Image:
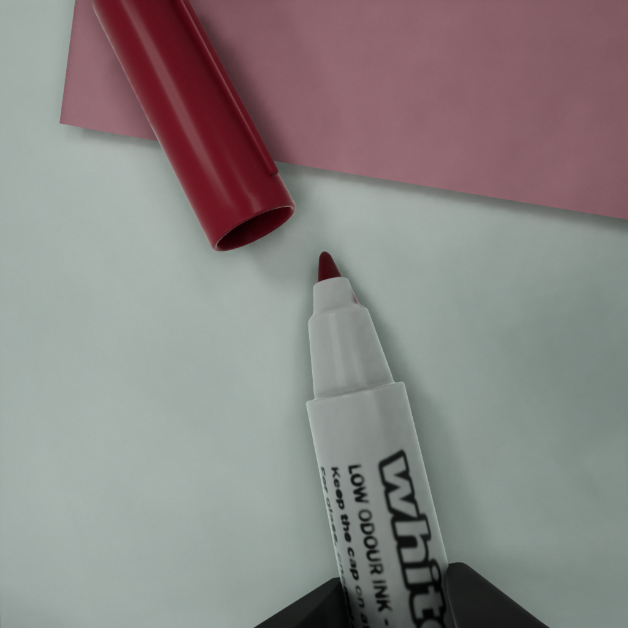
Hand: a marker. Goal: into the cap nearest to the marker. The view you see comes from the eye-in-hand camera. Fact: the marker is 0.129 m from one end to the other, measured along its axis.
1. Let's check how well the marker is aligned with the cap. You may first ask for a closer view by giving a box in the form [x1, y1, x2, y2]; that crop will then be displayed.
[200, 130, 500, 430]
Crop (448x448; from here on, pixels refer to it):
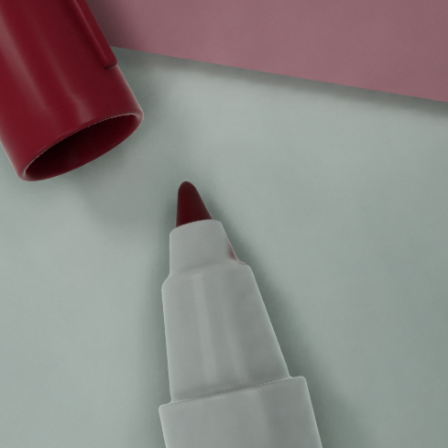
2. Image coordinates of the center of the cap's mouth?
(83, 148)
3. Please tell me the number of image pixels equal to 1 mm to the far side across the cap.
2.3
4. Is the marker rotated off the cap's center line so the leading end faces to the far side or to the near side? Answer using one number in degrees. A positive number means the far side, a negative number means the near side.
12
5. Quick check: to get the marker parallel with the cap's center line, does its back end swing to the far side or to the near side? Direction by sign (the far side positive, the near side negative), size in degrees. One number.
12
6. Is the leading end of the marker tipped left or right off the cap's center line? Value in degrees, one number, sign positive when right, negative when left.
15
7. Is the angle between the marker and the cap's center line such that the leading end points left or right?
right
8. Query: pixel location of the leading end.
(184, 179)
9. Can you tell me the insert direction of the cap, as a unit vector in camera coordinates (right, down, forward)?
[-0.46, -0.89, 0.01]
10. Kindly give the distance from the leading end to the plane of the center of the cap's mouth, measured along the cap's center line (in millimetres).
7.7 mm
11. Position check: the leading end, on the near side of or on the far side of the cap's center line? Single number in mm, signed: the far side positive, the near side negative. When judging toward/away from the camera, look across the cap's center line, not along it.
4.6
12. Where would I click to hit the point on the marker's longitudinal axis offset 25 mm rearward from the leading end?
(230, 390)
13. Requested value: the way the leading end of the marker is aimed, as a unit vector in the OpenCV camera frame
[-0.20, -0.96, 0.20]
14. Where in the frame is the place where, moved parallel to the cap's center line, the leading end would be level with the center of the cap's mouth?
(154, 121)
